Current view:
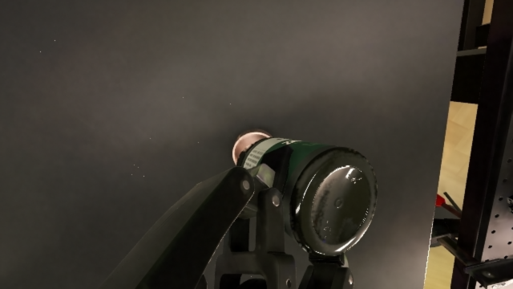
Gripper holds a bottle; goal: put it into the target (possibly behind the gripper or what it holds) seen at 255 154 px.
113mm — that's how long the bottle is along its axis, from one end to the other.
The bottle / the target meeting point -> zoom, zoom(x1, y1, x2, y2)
zoom(150, 79, 360, 289)
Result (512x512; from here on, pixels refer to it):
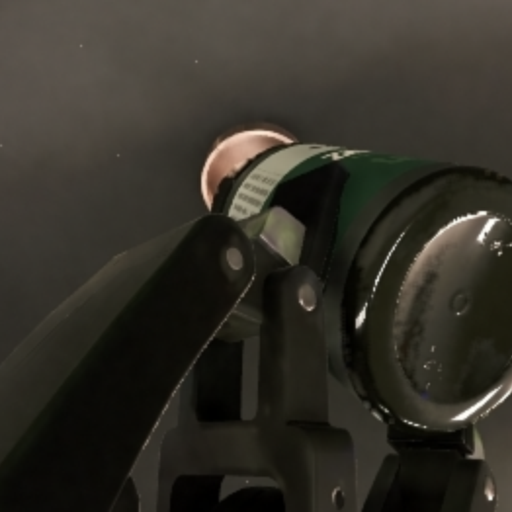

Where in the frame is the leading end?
x=262, y=209

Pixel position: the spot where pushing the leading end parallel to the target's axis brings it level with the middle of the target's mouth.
x=260, y=193

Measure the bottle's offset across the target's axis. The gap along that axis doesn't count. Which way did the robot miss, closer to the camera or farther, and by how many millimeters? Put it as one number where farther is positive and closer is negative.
+5 mm

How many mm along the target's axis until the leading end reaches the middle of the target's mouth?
Hard to tell at this size: roughly 13 to 36 mm. A closer look would settle it.

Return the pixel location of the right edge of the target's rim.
x=309, y=179

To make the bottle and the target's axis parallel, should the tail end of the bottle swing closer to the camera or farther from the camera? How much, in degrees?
Farther, 10°

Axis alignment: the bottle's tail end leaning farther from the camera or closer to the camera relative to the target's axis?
Closer

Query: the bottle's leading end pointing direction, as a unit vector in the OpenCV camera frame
[-0.42, -0.10, 0.90]

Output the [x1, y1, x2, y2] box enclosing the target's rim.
[205, 135, 308, 230]

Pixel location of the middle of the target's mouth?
x=257, y=184
